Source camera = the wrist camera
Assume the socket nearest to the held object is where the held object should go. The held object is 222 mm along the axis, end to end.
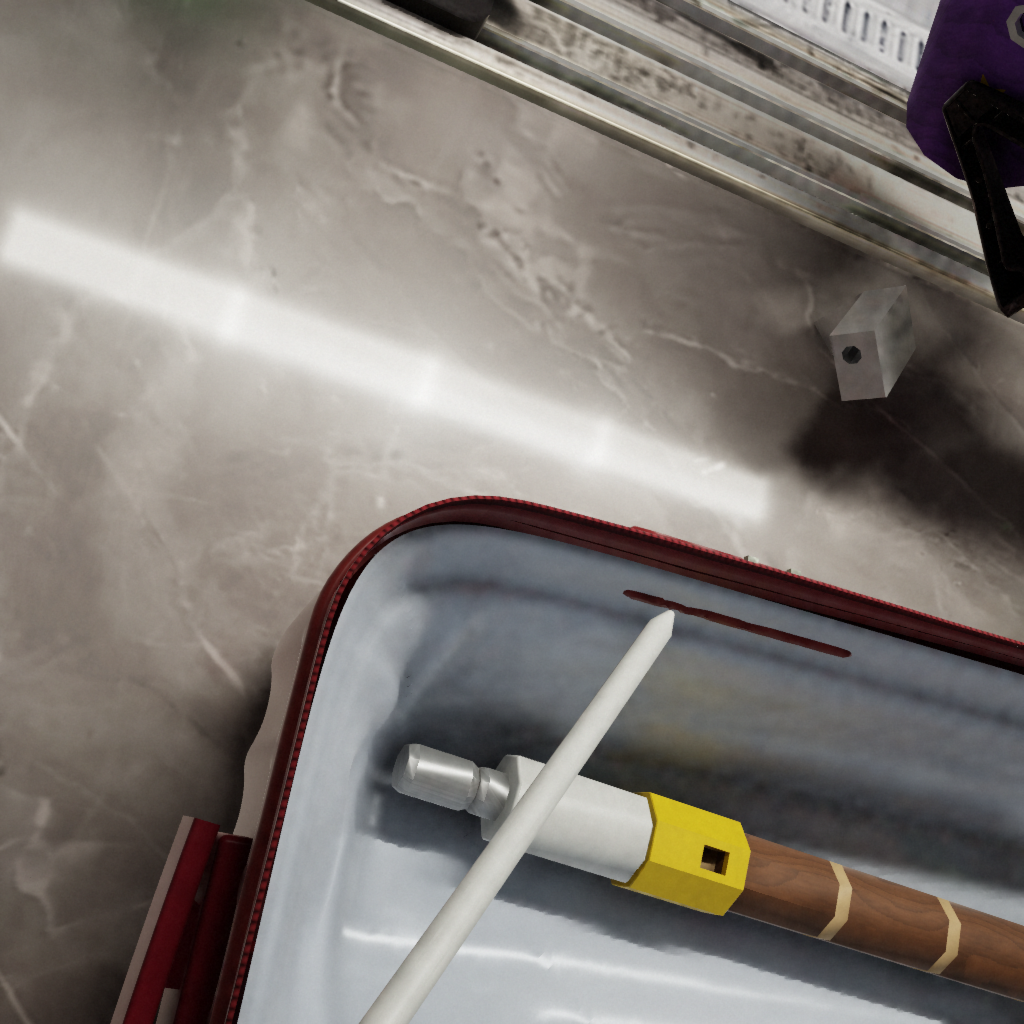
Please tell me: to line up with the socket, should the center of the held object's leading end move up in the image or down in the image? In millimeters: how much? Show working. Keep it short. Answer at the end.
Leading end at (670, 612), socket at (851, 355)
Gap along the axis ≈ 183.5 mm
Pushed straight in, it lands at (862, 342)
Its miss has a component of 14.8 px up in the image
Scale that way ≈ 2.6 px/mm
Offset = 14.8 / 2.6 = 5.7 mm
Answer: 5.7 mm down
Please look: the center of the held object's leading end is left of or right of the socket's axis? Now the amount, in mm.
3.0 mm right
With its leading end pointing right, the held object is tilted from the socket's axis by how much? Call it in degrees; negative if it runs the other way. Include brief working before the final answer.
Leading end at (670, 612)
50 mm back along its center line: (581, 740)
If it were straight, that would be at (577, 744)
The difference has a component of 3.8 px right
At about 4.76 px/mm, that's 3.8 / 4.76 = 0.8 mm
Its back end leans asin(0.8 / 50) = 1° that way, so its leading end points left
Answer: -1
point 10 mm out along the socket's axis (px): (844, 365)
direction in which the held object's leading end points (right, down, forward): [0.47, -0.45, 0.76]
